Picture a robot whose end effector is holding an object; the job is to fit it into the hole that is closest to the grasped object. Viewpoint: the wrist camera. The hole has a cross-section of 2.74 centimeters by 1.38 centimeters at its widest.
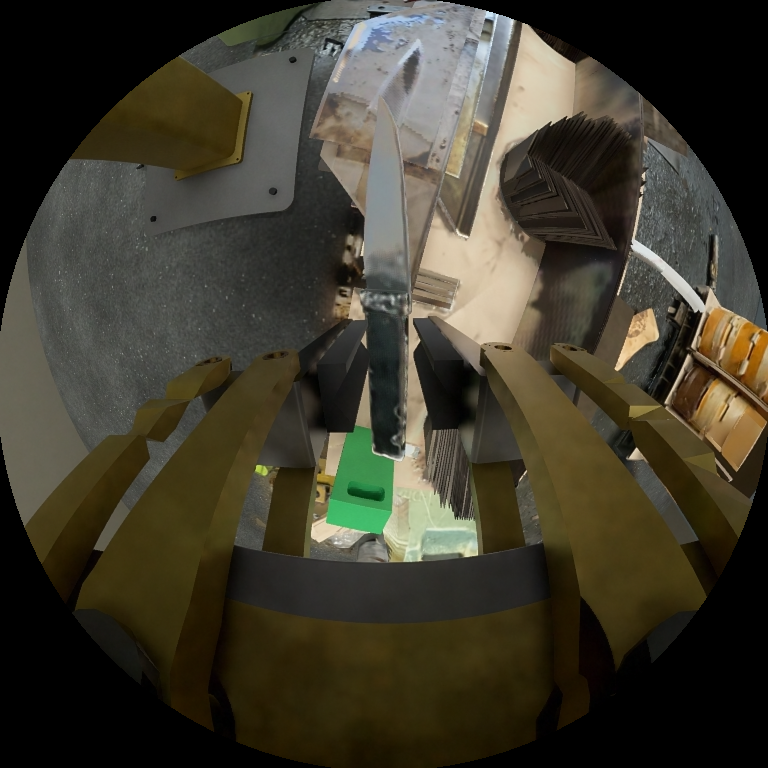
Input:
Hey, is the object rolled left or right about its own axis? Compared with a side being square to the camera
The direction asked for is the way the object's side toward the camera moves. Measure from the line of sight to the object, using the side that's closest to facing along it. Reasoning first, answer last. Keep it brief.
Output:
Across its leading end, its midline runs from [374, 451] to [403, 460]
Square to the camera, that would run from [372, 456] to [405, 455]
So it's rolled about 27° left
Final answer: left
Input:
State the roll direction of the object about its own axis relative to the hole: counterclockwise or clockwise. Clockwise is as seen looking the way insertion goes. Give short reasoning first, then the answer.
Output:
Across its leading end, its midline runs from [374, 451] to [403, 460]
Matched to the hole, that would run from [372, 455] to [405, 456]
So it's rolled about 24° clockwise
Final answer: clockwise
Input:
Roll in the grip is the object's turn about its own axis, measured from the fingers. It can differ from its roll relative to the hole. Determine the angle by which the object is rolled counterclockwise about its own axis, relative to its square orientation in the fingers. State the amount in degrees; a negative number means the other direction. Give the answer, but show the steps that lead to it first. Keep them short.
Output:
Across its leading end, its midline runs from [374, 451] to [403, 460]
Square in the fingers, that would run from [372, 455] to [405, 455]
So it's rolled about 26° clockwise
Final answer: -26
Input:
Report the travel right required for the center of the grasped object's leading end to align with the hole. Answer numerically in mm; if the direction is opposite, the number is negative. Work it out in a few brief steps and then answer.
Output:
Leading end at [388, 455], hole at [366, 491]
Gap along the axis ≈ 36.4 mm
Pushed straight in, it lands at [376, 489]
Its miss has a component of 8.6 px right
Scale that way ≈ 1.38 px/mm
Offset = 8.6 / 1.38 = 6.2 mm
Final answer: -6.2
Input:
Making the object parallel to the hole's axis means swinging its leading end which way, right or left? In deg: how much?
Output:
left, 15 degrees
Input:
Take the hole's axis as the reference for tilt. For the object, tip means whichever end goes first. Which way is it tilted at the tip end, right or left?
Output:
right
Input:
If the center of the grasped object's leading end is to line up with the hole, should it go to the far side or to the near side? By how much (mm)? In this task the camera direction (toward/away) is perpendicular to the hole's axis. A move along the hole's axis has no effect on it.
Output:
near side, 4.9 mm
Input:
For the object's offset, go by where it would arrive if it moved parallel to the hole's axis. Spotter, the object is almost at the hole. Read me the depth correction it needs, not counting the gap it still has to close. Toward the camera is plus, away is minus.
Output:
+4.9 mm
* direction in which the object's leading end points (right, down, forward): [0.02, 0.88, 0.47]
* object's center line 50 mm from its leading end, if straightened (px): [411, 391]
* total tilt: 15 degrees
